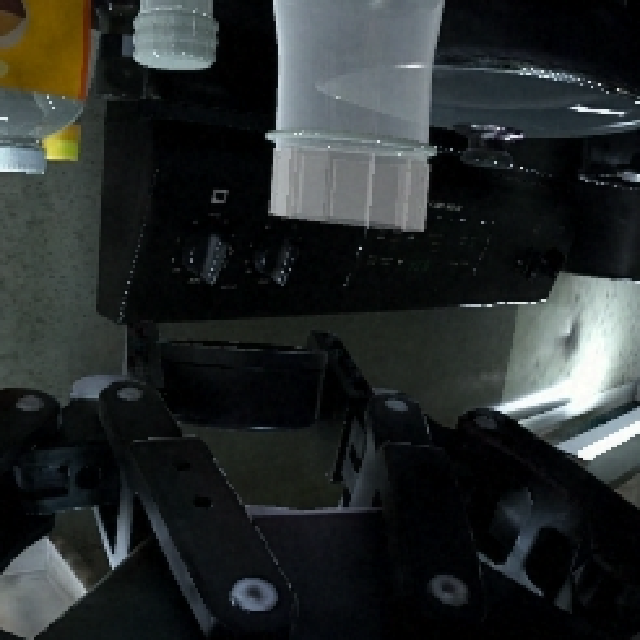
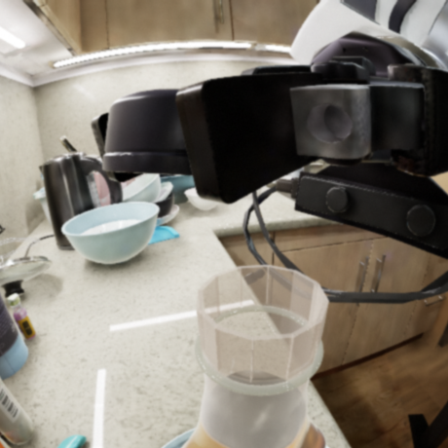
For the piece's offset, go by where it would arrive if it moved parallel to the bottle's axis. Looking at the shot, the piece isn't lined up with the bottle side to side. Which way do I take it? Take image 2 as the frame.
Right
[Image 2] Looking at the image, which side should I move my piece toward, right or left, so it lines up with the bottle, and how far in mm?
Right, 18.8 mm
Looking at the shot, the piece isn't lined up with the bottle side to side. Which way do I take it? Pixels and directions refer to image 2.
Right
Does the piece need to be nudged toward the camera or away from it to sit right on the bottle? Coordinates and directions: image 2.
Toward it
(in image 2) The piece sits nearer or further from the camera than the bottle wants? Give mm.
Further, 10.7 mm.
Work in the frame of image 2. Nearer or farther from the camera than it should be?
farther
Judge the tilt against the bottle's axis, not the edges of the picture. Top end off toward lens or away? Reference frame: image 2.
away
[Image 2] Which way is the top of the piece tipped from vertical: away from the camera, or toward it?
away
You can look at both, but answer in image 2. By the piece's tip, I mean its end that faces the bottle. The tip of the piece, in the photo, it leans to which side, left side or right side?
left
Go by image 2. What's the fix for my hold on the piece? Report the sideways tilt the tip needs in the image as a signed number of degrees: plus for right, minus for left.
8.7°
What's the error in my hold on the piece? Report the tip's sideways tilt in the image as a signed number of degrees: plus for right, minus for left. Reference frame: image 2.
-8.7°
